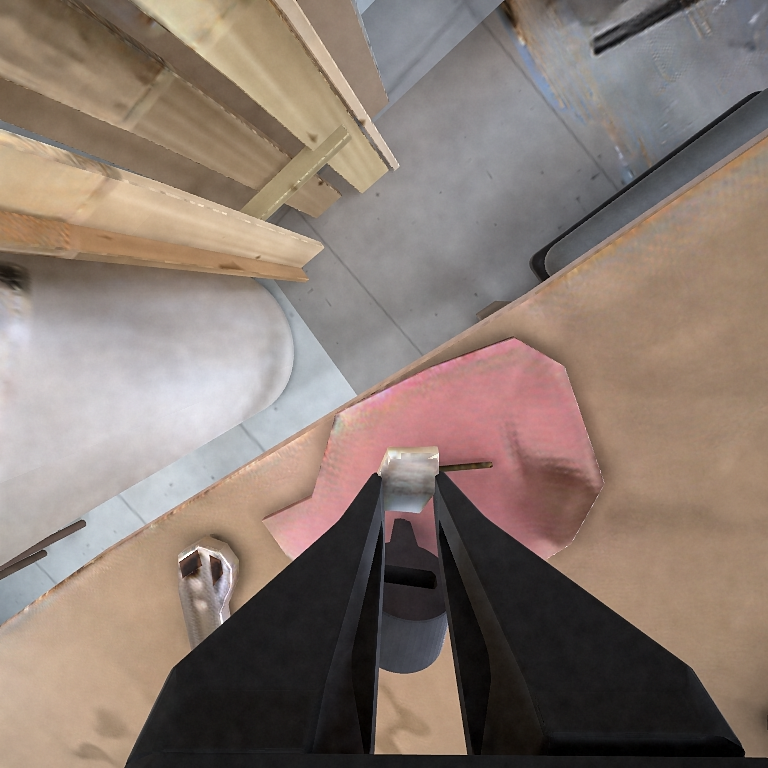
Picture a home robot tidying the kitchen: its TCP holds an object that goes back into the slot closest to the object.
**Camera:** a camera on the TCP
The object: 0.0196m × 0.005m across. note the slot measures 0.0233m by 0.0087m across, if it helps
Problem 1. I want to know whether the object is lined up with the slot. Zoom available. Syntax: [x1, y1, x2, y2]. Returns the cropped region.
[240, 410, 530, 700]
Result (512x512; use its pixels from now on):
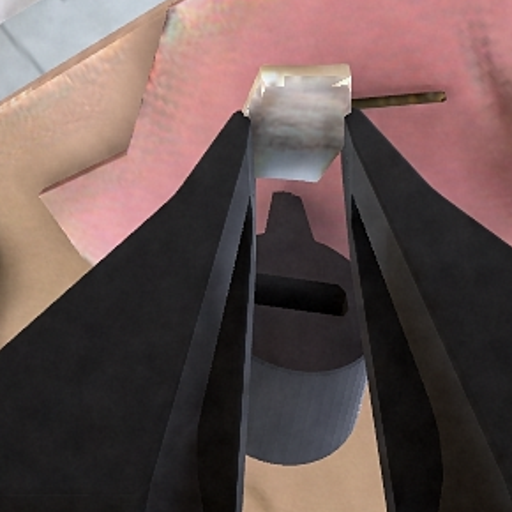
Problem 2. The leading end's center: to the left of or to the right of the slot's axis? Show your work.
Leading end at [284, 172], slot at [293, 293]
Gap along the axis ≈ 33.2 mm
Pushed straight in, it lands at [256, 315]
Its miss has a component of 32.0 px left
Scale that way ≈ 4.92 px/mm
Offset = 32.0 / 4.92 = 6.5 mm
So: left
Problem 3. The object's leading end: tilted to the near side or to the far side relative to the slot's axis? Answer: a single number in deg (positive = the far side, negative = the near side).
18
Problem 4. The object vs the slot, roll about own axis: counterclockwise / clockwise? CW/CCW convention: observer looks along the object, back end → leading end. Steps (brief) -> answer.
Across its leading end, its midline runs from [248, 169] to [320, 174]
Matched to the slot, that would run from [248, 167] to [320, 177]
So it's rolled about 4° counterclockwise
So: counterclockwise
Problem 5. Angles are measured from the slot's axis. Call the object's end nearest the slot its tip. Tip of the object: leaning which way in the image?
Left
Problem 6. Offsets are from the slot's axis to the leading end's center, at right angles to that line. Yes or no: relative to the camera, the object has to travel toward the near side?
No
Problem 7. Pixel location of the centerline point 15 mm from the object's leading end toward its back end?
[298, 117]
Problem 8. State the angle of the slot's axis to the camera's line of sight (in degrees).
48
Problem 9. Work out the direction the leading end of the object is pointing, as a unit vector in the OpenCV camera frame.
[-0.13, 0.83, 0.55]
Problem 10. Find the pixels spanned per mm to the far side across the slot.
3.5
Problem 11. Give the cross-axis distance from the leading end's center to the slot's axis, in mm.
10.7
